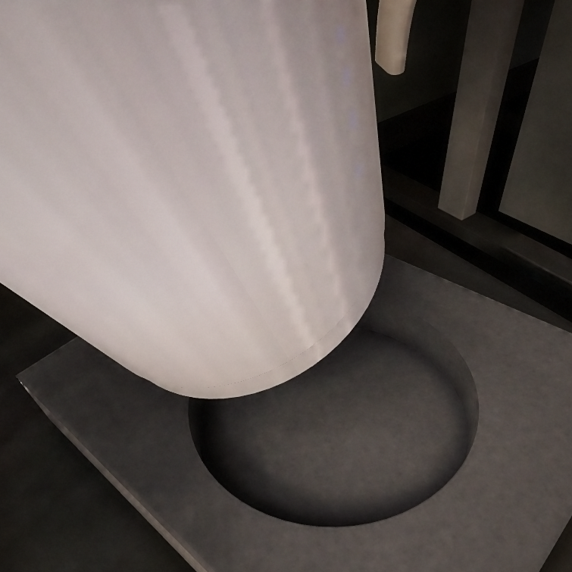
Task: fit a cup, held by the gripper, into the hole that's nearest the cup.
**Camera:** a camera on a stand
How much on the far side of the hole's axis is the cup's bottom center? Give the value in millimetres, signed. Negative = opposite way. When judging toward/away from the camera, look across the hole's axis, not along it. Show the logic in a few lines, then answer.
Bottom at [240, 266], hole at [329, 388]
Gap along the axis ≈ 22.5 mm
Pushed straight in, it lands at [255, 339]
Its miss has a component of 57.3 px further from the camera
Scale that way ≈ 2.98 px/mm
Offset = 57.3 / 2.98 = 19.2 mm
=> 19.2
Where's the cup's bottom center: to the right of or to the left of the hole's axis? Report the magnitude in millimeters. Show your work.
Bottom at [240, 266], hole at [329, 388]
Gap along the axis ≈ 22.5 mm
Pushed straight in, it lands at [255, 339]
Its miss has a component of 67.7 px to the left
Scale that way ≈ 4.08 px/mm
Offset = 67.7 / 4.08 = 16.6 mm
=> 16.6 mm left
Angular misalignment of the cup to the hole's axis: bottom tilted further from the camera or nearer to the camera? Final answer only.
Further
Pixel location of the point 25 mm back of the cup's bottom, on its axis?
[185, 176]
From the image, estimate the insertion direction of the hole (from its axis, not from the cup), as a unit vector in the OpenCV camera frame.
[0.07, 0.64, 0.77]
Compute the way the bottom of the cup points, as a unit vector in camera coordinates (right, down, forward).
[0.28, 0.42, 0.86]
